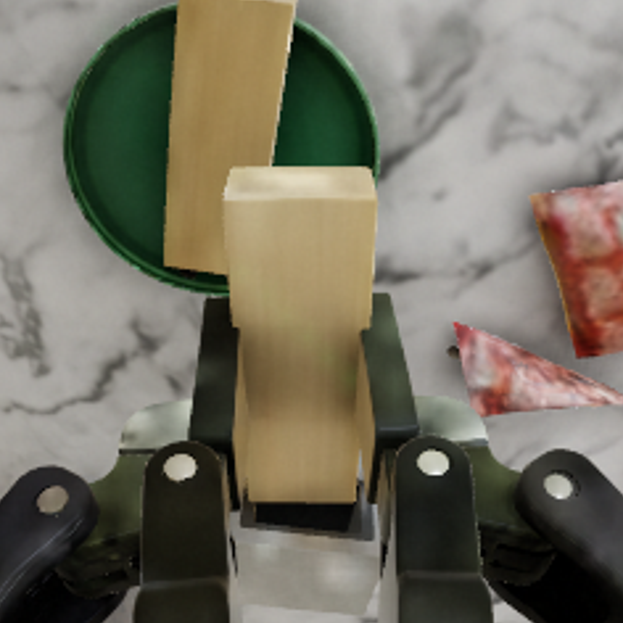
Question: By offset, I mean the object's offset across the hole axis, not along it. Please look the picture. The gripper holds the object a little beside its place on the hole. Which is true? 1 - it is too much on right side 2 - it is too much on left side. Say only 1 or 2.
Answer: 2
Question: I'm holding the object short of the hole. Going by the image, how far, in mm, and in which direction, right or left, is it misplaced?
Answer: 2.6 mm, left
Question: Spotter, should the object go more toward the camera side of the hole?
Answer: Yes
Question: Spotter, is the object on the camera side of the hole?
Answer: No
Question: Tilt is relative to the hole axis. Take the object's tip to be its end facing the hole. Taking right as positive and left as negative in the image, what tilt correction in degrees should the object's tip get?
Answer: -7°
